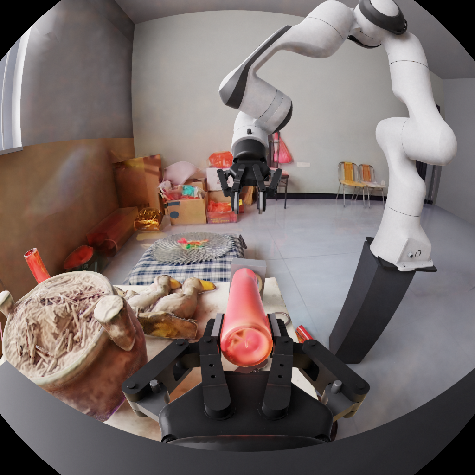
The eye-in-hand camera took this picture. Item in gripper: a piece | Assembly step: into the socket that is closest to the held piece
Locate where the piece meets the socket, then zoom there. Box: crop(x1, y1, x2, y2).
crop(170, 220, 290, 340)
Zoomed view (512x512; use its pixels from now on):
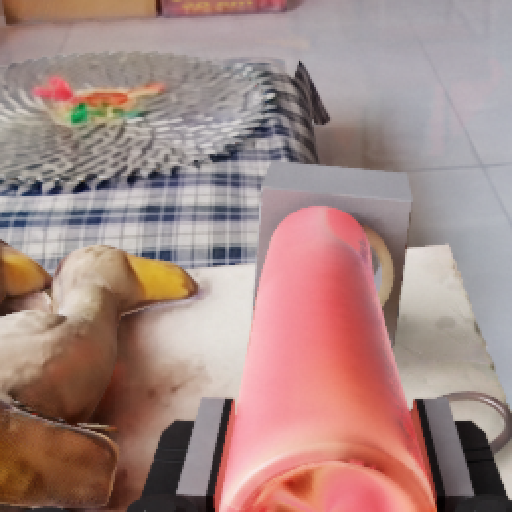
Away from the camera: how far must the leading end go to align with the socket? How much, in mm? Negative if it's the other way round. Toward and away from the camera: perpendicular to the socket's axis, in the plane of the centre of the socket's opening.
9.8
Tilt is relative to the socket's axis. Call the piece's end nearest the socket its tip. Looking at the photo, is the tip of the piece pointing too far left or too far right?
It's pointing too far left.
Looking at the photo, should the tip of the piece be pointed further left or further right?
It should be pointed further right.
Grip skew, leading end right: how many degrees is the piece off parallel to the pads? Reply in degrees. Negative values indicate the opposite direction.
-1
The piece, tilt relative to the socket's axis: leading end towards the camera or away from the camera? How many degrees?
6 degrees away
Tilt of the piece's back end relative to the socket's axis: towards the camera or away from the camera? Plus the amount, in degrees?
6 degrees towards
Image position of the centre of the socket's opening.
(329, 274)
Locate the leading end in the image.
(319, 253)
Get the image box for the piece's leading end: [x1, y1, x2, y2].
[269, 205, 369, 299]
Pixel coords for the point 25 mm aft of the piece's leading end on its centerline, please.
(320, 271)
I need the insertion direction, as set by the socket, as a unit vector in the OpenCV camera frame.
[0.07, -0.15, 0.99]
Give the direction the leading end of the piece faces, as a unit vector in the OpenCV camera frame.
[0.02, -0.05, 1.00]
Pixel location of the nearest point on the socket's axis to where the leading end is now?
(329, 278)
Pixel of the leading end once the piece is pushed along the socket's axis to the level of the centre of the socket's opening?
(319, 249)
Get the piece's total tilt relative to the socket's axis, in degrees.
7
